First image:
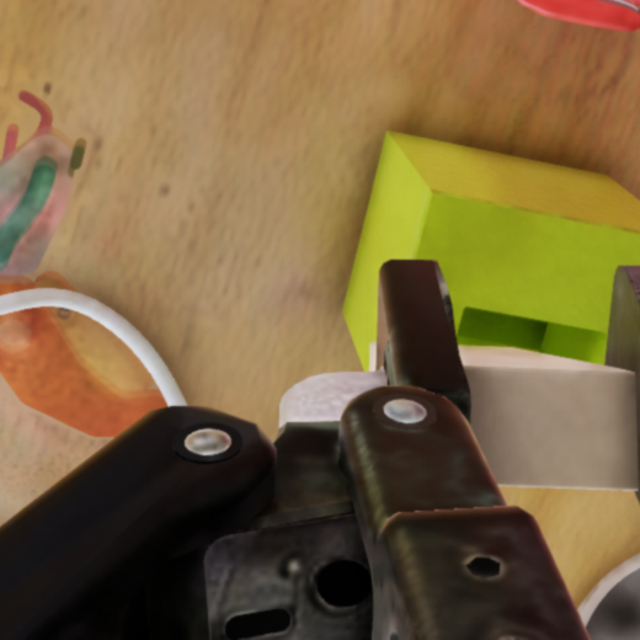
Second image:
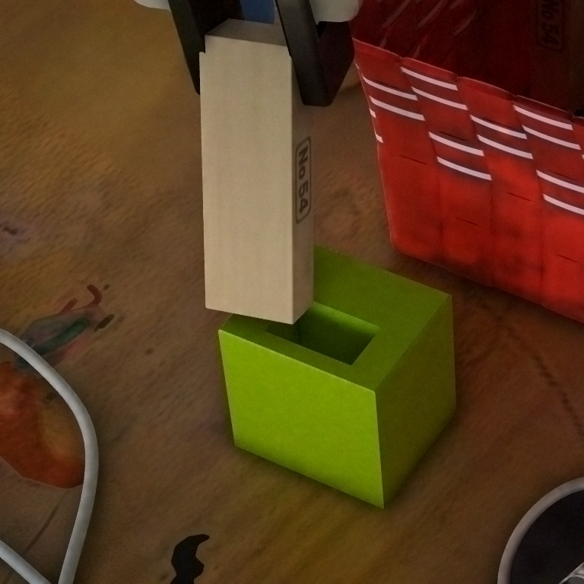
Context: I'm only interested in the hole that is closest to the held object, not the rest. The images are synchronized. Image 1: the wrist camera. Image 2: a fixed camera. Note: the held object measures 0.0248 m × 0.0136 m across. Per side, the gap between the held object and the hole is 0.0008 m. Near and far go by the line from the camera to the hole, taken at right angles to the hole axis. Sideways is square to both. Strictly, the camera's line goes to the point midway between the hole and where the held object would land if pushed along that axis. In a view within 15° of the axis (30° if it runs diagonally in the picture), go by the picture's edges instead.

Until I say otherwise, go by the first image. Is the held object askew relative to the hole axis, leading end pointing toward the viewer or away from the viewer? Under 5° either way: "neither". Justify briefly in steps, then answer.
Leading end at [440, 384]
50 mm back along its center line: [497, 409]
If it were straight, that would be at [514, 532]
The difference has a component of 103.7 px toward the viewer
At about 6.66 px/mm, that's 103.7 / 6.66 = 15.6 mm
Its tail end leans asin(15.6 / 50) = 18° that way, so its leading end points away from the viewer
Final answer: away
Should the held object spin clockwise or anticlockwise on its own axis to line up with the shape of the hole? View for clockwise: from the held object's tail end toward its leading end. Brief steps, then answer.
Across its leading end, its midline runs from [439, 424] to [441, 344]
Matched to the hole, that would run from [432, 424] to [447, 345]
So it's rolled about 9° anticlockwise
Final answer: clockwise
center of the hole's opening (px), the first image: [525, 359]
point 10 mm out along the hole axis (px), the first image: [540, 382]
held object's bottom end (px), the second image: [259, 306]
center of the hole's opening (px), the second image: [322, 329]
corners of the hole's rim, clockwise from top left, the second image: [295, 293], [381, 327], [351, 365], [263, 330]
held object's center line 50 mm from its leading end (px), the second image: [257, 125]
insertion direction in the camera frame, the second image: [0.08, 0.71, 0.70]
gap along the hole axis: 5.8 mm
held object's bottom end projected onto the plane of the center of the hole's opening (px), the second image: [261, 321]
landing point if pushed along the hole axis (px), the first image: [433, 371]
